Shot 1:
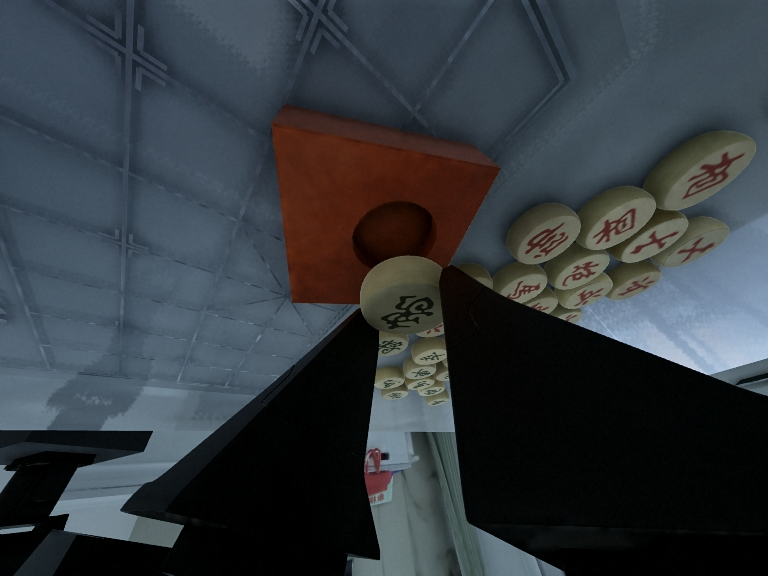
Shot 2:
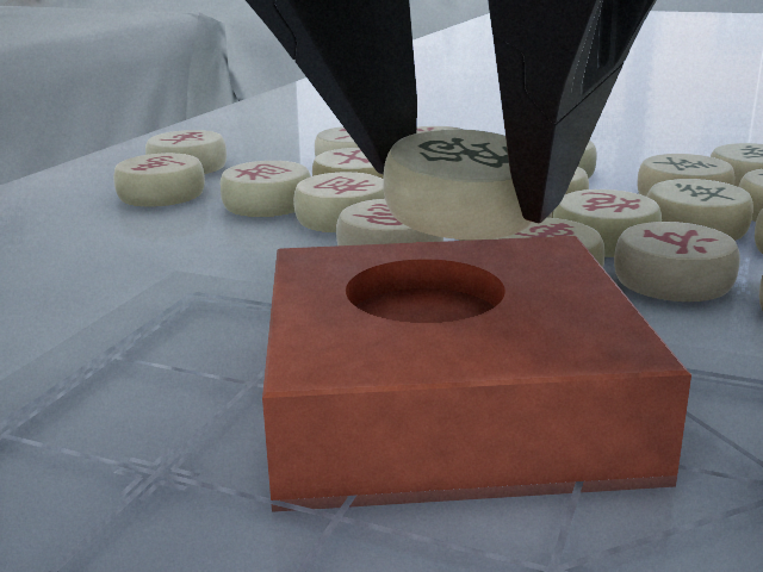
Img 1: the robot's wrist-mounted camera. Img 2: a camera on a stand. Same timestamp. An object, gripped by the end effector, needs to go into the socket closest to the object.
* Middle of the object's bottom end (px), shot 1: (404, 286)
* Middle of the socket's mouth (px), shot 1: (394, 241)
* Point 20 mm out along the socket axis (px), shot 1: (403, 273)
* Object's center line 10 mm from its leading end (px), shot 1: (406, 305)
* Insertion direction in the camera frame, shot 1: [-0.13, -0.74, 0.66]
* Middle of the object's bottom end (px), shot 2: (461, 208)
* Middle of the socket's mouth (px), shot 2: (425, 288)
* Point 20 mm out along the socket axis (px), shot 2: (425, 206)
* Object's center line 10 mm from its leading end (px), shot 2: (465, 167)
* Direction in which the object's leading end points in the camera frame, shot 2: [-0.03, 0.88, 0.48]
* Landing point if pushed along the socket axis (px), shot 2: (460, 281)
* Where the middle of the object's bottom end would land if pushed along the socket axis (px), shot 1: (397, 257)

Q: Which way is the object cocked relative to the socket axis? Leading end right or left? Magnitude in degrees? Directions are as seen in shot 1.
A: Right, 6.1 deg

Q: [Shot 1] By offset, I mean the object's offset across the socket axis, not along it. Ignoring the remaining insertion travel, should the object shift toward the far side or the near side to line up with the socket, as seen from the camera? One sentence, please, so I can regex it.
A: It should shift toward the near side.

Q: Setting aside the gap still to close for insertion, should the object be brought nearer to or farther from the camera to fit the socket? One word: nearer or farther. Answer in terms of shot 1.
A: nearer

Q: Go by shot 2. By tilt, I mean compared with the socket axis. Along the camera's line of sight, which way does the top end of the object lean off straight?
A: Toward the camera

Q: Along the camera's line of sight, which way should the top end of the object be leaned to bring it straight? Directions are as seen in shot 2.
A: Away from the camera
